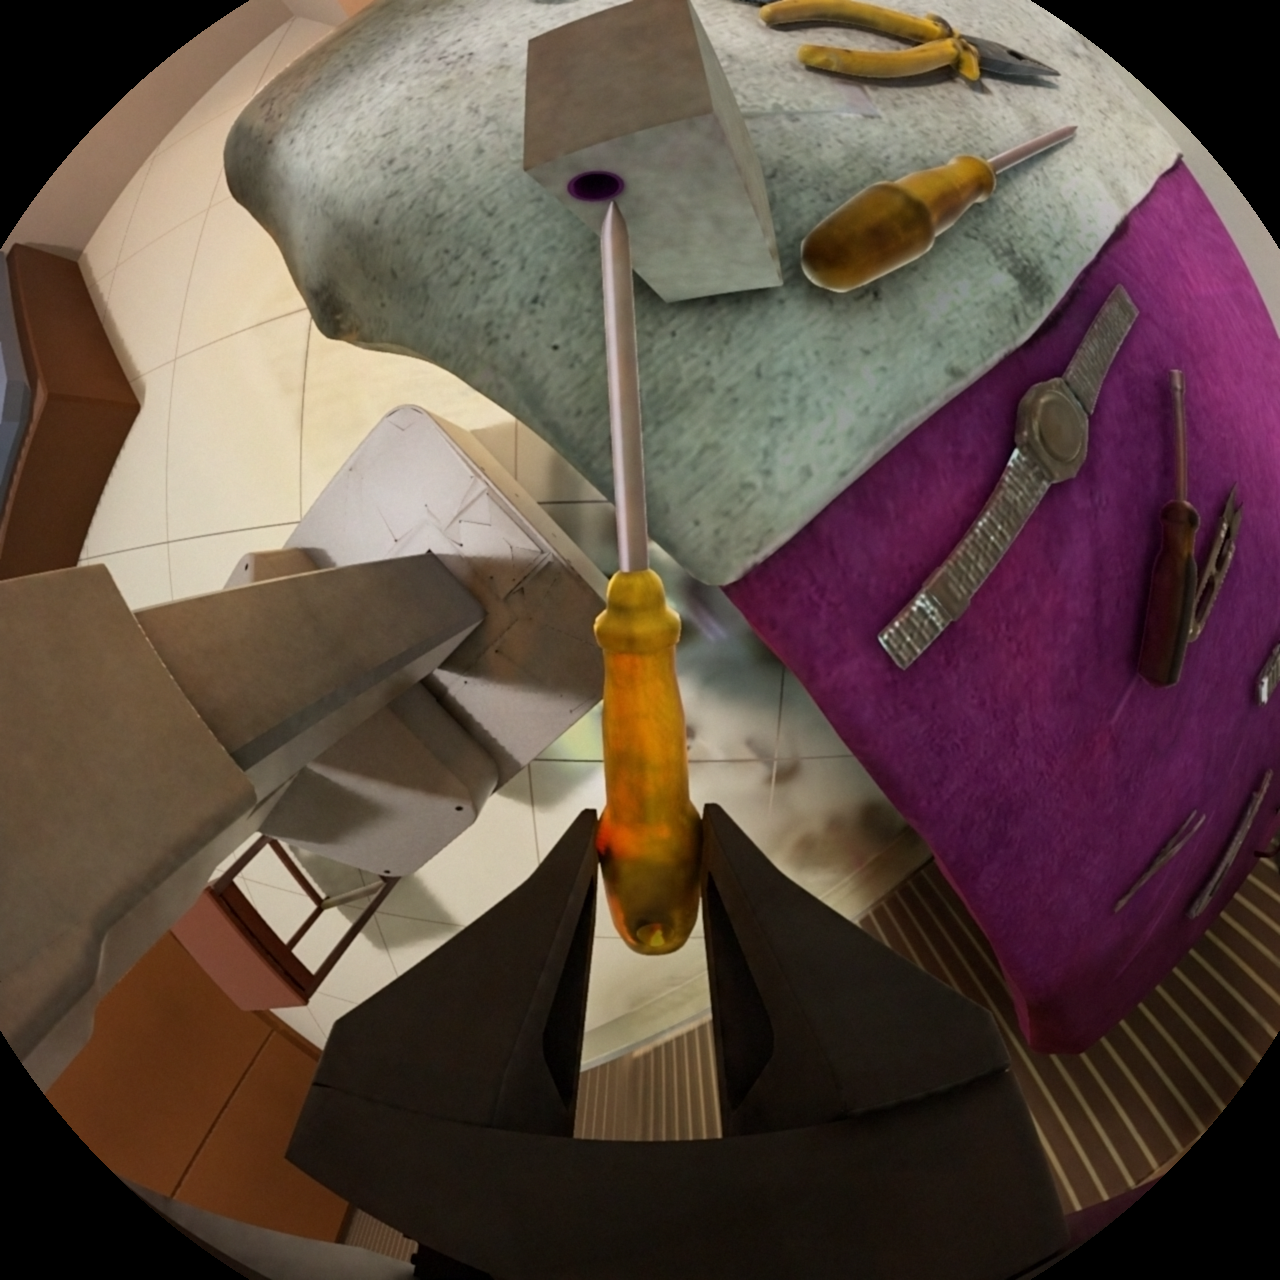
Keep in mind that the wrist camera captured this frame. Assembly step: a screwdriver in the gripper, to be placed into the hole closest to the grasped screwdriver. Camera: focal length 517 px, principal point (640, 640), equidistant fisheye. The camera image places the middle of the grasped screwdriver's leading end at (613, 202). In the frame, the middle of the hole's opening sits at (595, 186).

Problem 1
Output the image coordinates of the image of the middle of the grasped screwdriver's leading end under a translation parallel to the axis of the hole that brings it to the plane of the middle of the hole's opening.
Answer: (612, 186)
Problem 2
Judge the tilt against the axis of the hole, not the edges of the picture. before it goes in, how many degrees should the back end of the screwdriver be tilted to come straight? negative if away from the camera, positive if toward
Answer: +4.3°
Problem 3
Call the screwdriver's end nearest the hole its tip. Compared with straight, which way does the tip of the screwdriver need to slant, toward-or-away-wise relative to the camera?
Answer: Away from the camera
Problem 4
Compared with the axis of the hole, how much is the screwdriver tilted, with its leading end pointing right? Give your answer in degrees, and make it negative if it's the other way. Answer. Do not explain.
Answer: 0.8
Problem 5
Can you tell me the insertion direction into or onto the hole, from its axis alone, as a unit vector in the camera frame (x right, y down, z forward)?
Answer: [-0.07, -0.97, -0.21]
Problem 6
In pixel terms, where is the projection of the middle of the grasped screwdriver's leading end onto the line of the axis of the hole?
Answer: (596, 202)
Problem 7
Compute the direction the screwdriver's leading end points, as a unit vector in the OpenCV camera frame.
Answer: [-0.05, -0.96, -0.29]
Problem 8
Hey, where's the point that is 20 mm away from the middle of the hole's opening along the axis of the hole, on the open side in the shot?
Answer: (600, 270)
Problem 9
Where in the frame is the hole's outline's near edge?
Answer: (594, 173)
